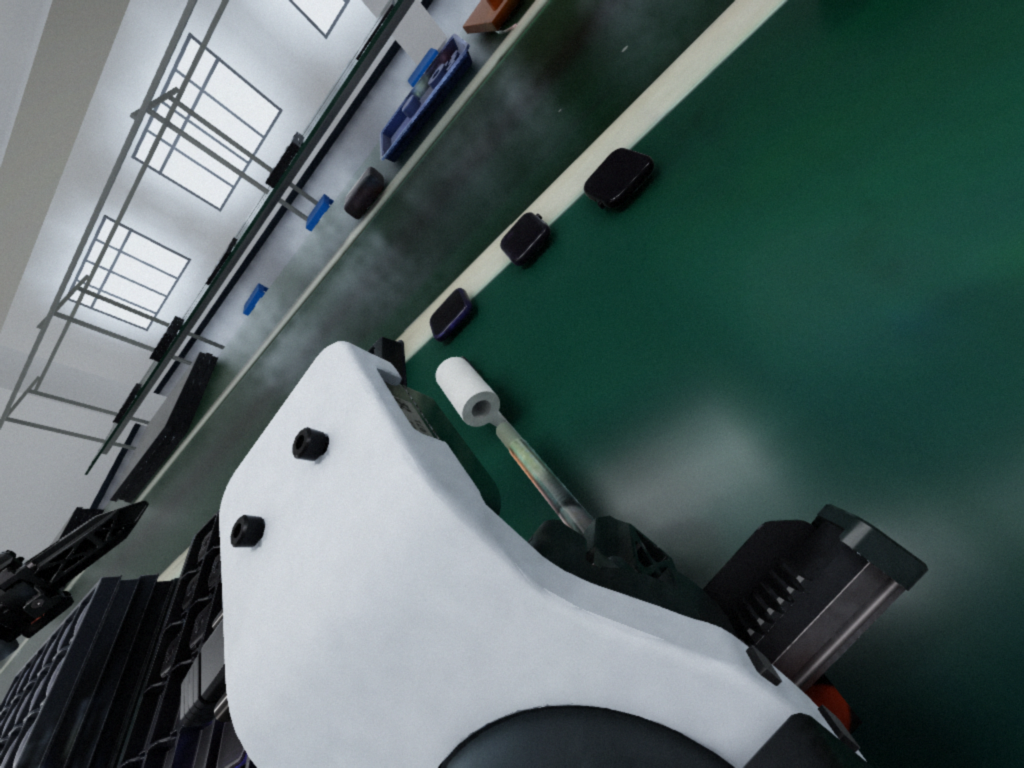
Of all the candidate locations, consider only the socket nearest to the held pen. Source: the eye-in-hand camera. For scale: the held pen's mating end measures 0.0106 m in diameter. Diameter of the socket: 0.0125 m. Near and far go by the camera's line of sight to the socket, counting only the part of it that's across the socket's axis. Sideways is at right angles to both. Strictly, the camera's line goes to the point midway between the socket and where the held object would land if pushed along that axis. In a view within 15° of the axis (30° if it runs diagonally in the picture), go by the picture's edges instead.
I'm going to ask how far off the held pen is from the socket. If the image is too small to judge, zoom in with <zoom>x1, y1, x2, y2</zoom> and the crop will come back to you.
<zoom>450, 380, 550, 480</zoom>
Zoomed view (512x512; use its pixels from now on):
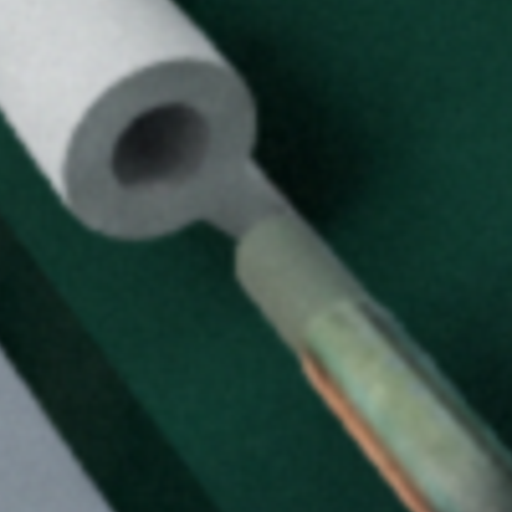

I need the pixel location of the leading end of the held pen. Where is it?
[269, 248]

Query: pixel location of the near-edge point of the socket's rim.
[135, 117]

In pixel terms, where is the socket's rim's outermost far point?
[186, 181]

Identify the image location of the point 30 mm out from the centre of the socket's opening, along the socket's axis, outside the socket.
[277, 297]

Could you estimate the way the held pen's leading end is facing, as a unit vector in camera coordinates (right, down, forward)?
[-0.47, -0.47, 0.75]

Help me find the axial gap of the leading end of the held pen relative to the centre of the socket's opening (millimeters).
20 mm

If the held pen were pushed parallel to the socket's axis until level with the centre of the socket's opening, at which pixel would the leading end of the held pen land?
[195, 156]

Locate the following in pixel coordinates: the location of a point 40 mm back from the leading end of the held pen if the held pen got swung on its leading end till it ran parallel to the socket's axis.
[457, 479]

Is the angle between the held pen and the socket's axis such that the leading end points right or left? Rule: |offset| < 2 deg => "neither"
neither

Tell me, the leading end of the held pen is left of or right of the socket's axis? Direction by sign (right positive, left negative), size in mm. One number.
3

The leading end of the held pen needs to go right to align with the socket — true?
no

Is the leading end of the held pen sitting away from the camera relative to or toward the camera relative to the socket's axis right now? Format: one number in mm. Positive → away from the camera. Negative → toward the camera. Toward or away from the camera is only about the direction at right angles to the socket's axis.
4

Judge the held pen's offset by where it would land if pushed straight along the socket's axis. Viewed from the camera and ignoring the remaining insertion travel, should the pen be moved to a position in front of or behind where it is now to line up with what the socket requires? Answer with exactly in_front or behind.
in_front
